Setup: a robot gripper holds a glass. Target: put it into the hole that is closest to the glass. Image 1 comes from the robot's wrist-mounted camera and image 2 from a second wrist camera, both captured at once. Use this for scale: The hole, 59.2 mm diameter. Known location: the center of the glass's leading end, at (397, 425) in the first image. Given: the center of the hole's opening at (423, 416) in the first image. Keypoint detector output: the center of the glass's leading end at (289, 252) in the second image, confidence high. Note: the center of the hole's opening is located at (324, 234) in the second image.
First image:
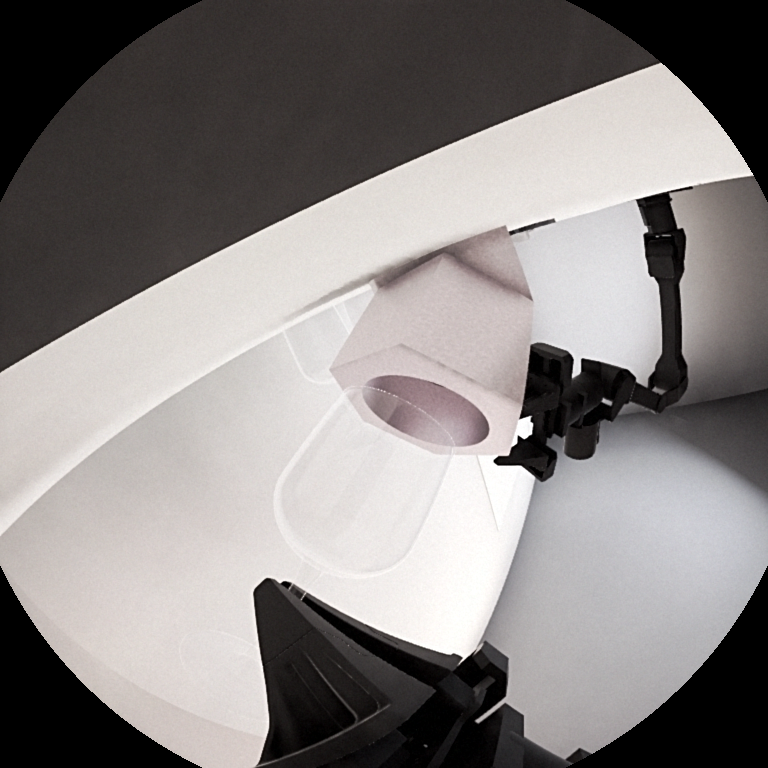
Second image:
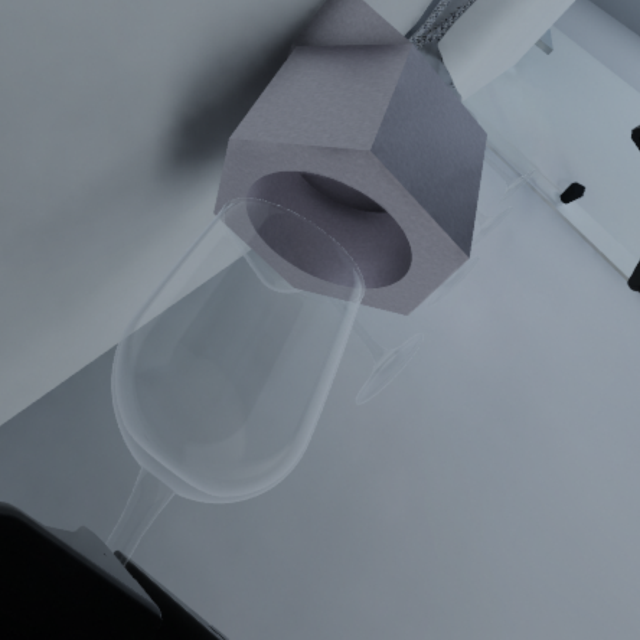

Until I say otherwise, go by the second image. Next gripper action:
Tilt the glass's tail end 5° right and 4° closer to the camera, pivoting on its leading end. Shift the glass 8 mm right and 5 mm closer to the camera. Then guide it straight in.
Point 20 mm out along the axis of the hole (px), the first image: (408, 457)
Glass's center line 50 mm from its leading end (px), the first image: (335, 529)
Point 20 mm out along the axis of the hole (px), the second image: (301, 286)
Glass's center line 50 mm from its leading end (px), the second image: (199, 407)
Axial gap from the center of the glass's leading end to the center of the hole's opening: 9 mm
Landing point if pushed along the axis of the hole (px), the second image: (300, 230)
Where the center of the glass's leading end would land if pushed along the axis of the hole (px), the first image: (404, 408)

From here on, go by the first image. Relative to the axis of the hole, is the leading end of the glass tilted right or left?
Right

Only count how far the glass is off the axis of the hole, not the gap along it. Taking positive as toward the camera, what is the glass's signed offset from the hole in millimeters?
+1 mm
